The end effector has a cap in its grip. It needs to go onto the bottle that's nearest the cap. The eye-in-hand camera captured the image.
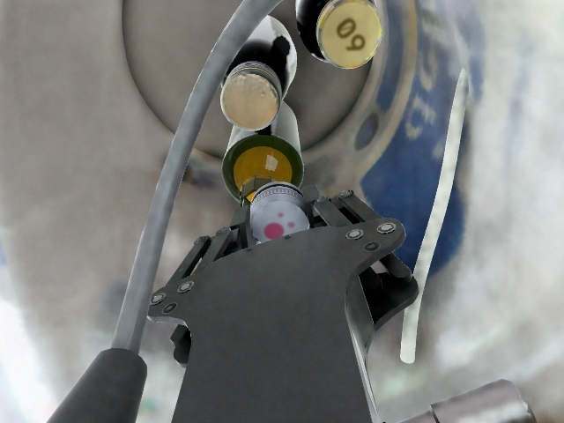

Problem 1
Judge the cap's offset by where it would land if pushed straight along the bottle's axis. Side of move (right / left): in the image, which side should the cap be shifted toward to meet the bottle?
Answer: Left
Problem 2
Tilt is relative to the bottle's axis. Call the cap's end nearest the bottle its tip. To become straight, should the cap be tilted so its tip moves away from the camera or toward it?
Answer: It should be tilted so its tip moves toward the camera.
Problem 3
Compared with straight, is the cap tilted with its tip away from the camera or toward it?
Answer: It's tilted with its tip away from the camera.
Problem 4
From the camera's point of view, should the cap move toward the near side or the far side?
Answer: Toward the far side.
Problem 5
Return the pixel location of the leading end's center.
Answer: (278, 206)
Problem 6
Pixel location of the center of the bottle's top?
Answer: (260, 207)
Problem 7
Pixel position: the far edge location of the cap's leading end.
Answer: (277, 230)
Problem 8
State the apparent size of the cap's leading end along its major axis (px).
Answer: 56 px
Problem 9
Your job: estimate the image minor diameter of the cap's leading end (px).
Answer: 49 px
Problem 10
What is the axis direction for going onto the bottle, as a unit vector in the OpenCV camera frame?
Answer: [0.00, -0.57, 0.82]
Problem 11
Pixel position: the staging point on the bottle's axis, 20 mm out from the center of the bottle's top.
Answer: (259, 230)
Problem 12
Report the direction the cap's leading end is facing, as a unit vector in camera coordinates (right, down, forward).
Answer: [-0.04, -0.49, 0.87]
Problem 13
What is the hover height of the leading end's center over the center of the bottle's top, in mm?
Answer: 4 mm
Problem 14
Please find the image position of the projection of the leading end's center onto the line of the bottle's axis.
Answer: (260, 212)
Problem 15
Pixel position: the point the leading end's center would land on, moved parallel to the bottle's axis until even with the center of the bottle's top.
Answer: (278, 202)
